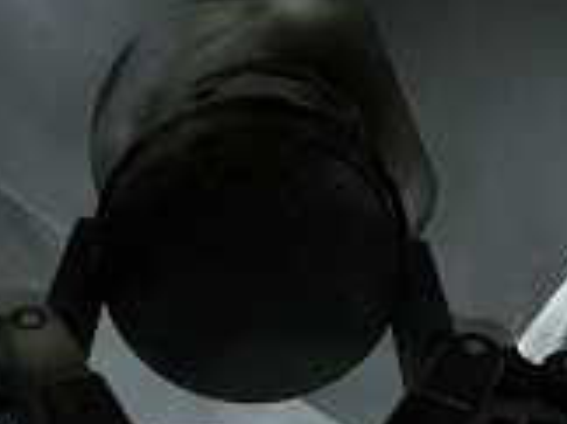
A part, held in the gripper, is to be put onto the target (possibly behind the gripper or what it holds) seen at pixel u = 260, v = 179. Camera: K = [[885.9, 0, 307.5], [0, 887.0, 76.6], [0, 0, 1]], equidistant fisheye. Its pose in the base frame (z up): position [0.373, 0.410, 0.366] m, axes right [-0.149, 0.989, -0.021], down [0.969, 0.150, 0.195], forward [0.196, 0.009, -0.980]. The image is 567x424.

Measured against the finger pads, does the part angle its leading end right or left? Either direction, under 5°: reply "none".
none
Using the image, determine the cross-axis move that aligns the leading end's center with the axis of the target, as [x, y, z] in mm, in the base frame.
[-3.7, -1.1, 0.0]
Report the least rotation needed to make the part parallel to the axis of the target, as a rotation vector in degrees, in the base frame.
[5, -1, 0]
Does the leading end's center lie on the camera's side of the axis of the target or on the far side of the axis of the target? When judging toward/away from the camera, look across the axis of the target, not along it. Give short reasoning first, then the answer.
Leading end at (250, 245), target at (260, 179)
Gap along the axis ≈ 38.7 mm
Pushed straight on, it lands at (262, 192)
Its miss has a component of 12.2 px away from the camera
Scale that way ≈ 3.41 px/mm
Offset = 12.2 / 3.41 = 3.6 mm
So: Far side
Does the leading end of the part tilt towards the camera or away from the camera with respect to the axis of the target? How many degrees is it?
0°
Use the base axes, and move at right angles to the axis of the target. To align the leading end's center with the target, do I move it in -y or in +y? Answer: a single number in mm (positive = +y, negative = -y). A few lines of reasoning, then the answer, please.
Move right ≈ -1.4 mm, along [0.08, 1.00, 0.00]
Move away from the camera ≈ -3.6 mm, along [1.00, -0.08, 0.00]
y: -1.4 × 1.0 + -3.6 × -0.08 = -1.1 mm
So: -1.1
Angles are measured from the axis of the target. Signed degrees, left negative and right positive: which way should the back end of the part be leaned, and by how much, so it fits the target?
-5°
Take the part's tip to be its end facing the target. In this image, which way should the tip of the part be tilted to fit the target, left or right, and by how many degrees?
Right, 5 degrees
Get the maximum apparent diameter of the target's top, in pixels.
227
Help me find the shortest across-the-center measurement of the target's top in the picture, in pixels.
212
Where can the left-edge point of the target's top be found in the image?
(148, 153)
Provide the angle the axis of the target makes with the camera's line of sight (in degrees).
18
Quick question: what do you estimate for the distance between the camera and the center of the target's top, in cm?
24.5 cm
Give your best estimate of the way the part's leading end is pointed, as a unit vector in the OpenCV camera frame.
[-0.06, -0.22, 0.97]
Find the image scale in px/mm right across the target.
3.6
